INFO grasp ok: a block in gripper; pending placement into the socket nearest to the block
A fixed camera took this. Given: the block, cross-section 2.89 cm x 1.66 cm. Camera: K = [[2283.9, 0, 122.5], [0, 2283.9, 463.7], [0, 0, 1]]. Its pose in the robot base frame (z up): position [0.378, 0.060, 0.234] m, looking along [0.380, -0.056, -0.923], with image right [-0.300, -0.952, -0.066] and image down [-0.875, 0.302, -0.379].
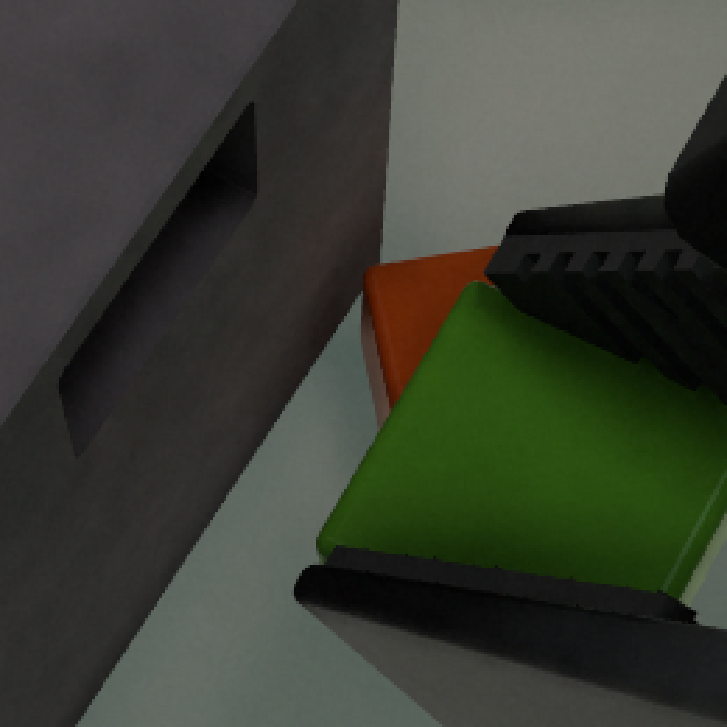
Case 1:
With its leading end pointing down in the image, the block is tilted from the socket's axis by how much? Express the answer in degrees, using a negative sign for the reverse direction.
3

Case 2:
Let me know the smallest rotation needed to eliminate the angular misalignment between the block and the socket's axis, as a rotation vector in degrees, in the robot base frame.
[2, -3, -2]

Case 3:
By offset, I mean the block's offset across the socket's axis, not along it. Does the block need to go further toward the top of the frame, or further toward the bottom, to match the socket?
Further toward the top

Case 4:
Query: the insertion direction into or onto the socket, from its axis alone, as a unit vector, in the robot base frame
[0.77, 0.64, 0.00]

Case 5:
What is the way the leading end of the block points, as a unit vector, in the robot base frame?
[0.75, 0.66, -0.06]

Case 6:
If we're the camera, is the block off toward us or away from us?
away from us

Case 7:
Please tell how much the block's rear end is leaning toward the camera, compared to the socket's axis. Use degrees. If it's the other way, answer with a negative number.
3

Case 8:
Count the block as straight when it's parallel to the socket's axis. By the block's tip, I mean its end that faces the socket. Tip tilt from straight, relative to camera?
3° away from the camera.

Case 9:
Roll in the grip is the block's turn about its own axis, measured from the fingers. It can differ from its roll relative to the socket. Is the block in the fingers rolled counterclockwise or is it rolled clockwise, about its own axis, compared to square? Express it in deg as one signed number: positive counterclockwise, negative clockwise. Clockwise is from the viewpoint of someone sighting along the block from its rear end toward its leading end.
0

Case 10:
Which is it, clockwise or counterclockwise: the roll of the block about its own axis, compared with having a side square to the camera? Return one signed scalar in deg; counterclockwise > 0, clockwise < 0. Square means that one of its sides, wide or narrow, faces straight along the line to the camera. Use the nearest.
-20
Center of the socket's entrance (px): (163, 282)
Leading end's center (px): (393, 441)
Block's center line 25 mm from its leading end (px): (651, 566)
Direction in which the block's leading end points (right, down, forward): [-0.85, -0.43, 0.30]
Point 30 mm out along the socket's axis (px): (482, 455)
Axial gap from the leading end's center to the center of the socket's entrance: 20 mm
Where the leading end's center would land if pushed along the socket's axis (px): (202, 337)
